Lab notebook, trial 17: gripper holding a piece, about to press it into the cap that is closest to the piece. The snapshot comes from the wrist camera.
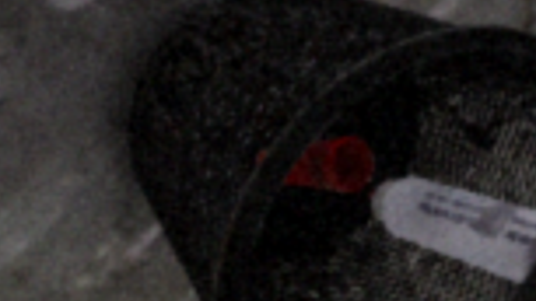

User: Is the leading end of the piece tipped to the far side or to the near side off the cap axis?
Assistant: far side
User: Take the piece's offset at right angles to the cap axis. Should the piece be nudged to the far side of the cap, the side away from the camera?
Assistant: Yes
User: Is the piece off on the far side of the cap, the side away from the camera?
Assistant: No
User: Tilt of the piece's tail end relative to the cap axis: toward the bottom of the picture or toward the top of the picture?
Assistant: down
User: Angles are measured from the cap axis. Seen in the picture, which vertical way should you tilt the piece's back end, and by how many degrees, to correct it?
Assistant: Up, 10°
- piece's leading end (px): (370, 194)
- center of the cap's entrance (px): (354, 164)
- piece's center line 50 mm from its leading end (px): (517, 242)
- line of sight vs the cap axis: 43°
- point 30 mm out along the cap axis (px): (446, 162)
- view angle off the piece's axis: 35°
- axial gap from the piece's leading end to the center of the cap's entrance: 10 mm
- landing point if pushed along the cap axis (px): (339, 194)
